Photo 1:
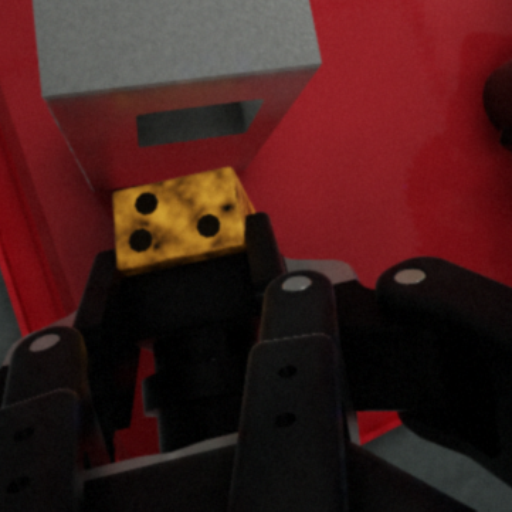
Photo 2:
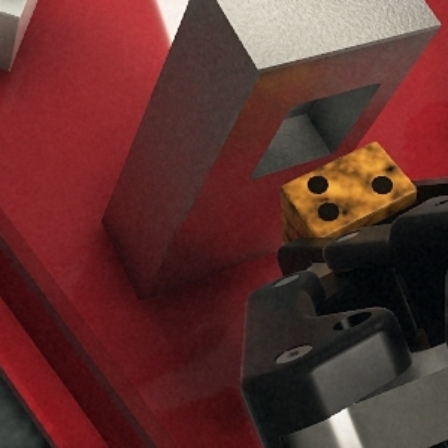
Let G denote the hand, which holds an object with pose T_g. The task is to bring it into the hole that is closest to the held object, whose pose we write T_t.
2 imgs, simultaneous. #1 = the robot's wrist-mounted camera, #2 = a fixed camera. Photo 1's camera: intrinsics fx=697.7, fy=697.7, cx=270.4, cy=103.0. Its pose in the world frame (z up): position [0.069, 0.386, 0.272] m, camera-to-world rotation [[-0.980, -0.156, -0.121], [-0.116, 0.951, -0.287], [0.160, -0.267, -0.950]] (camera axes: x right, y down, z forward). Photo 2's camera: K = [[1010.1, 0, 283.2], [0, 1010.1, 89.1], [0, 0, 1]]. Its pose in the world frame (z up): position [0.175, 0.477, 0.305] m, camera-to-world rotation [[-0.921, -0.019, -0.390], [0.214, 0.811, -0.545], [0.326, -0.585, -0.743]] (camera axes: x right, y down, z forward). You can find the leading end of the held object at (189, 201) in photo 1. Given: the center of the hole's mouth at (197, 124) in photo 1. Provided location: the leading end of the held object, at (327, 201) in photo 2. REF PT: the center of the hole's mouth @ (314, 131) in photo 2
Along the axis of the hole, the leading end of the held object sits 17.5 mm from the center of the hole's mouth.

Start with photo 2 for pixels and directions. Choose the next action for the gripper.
Tilt the object's tail end 6° to the left and 13° away from the viewer, pivoting on its leading end. Turn it 15° clockwise, as seen from its tail end. Shift the object 6.5 mm to the right and 1.9 mm toward the viewer. Then push it straight in.
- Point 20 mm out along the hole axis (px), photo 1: (209, 206)
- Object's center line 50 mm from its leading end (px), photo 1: (216, 423)
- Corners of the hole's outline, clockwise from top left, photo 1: (135, 114), (265, 98), (245, 133), (138, 147)
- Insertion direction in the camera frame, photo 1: [-0.17, -0.96, 0.24]
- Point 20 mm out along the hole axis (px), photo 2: (353, 195)
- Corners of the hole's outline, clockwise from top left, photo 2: (291, 106), (383, 80), (334, 153), (248, 180)
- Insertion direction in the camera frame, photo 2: [-0.47, -0.78, 0.41]
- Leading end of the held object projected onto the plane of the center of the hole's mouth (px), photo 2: (294, 146)
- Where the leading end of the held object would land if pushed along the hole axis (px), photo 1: (179, 132)
